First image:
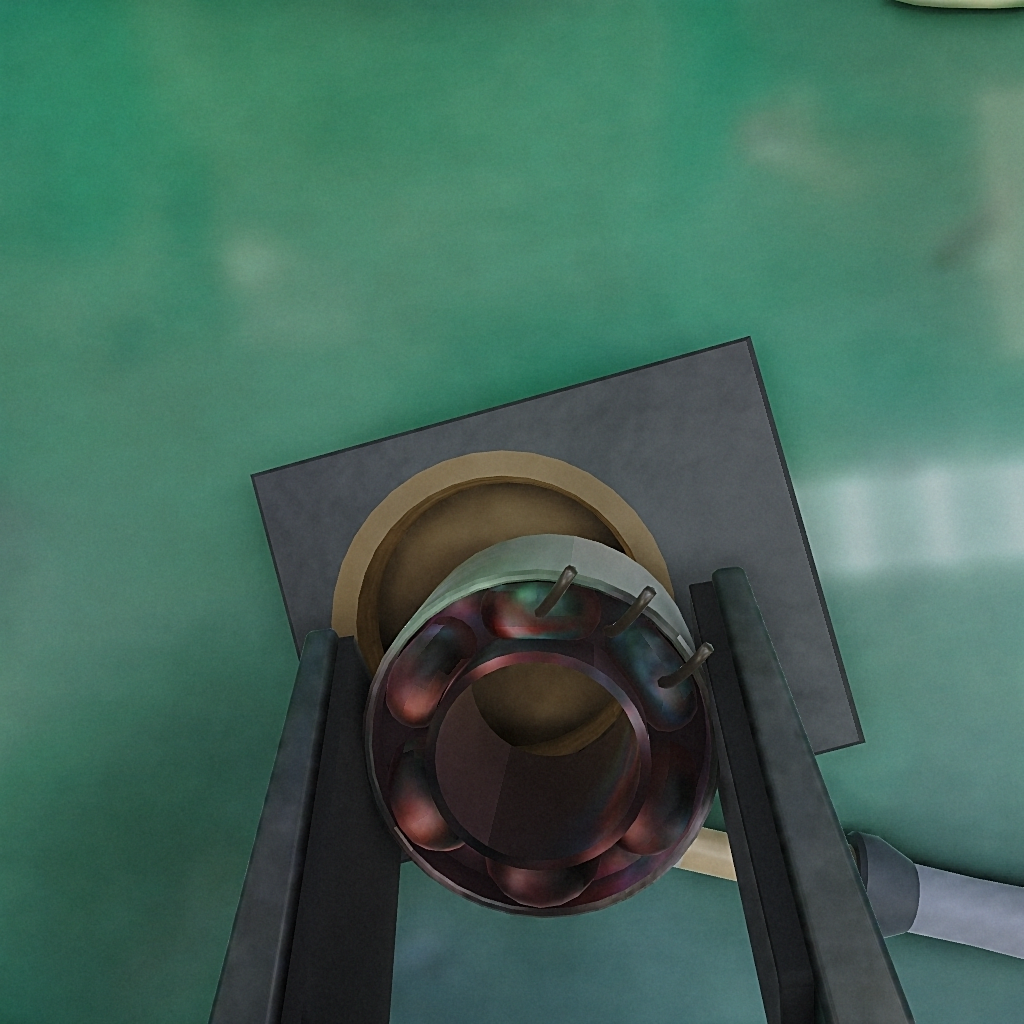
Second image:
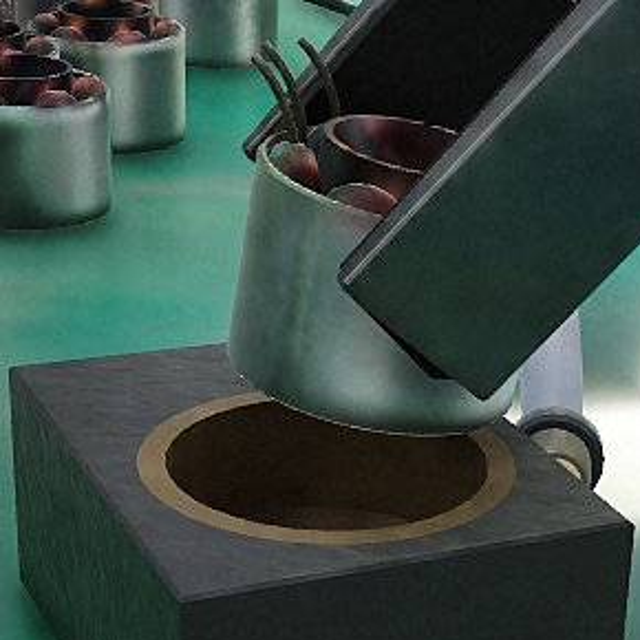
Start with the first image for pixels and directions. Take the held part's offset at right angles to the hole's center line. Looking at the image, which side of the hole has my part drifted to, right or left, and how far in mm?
Right, 8.1 mm

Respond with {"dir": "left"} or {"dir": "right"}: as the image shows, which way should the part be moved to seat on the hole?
{"dir": "left"}

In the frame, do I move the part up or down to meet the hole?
up

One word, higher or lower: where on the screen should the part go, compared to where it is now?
higher

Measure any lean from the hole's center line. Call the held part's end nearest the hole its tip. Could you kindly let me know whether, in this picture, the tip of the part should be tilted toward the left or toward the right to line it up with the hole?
The tip should be tilted toward the left.

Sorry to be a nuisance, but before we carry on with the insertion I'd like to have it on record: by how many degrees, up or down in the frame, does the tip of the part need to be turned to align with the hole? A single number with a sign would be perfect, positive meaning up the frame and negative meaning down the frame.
-8°
